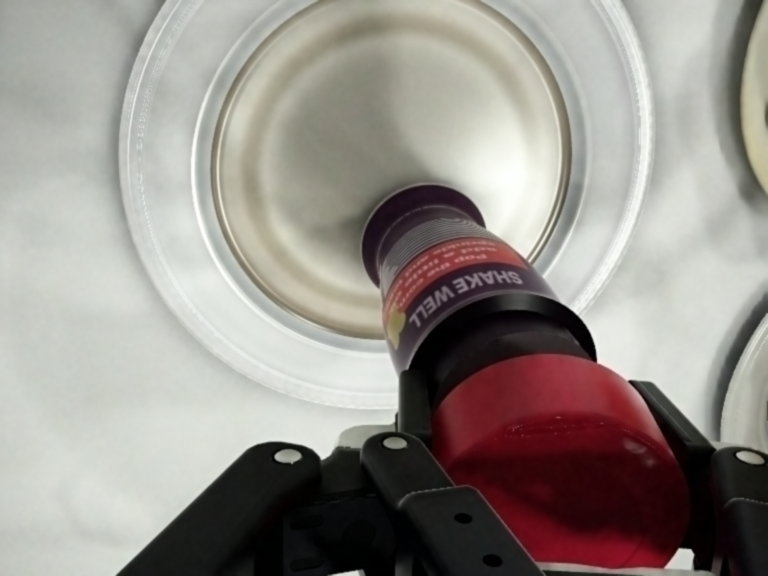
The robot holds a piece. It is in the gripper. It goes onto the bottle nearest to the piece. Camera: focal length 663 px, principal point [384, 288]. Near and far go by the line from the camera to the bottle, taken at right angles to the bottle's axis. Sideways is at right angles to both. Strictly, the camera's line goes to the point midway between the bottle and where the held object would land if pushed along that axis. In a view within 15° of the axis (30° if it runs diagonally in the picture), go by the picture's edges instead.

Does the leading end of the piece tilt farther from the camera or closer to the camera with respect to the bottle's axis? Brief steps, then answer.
If it were straight, the piece would be seen about 45° from end-on
It's seen about 40° from end-on
Its tail end leans 45 - 40 = 5° closer to the camera, so its leading end points farther from the camera
Answer: Farther
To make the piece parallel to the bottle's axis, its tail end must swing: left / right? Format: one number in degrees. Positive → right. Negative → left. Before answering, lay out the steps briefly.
Leading end at [537, 451]
20 mm back along its center line: [556, 519]
If it were straight, that would be at [575, 519]
The difference has a component of 16.4 px left
At about 5.27 px/mm, that's 16.4 / 5.27 = 3.1 mm
Its tail end leans asin(3.1 / 20) = 9° that way, so its leading end points right
Answer: +9
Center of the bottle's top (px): [517, 409]
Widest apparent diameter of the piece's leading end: 232 px
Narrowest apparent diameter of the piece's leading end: 183 px
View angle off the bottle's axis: 41°
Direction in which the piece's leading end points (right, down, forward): [0.03, -0.42, 0.91]
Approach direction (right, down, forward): [-0.15, -0.43, 0.89]
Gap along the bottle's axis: 15.1 mm
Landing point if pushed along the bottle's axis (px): [514, 410]
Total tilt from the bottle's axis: 11°
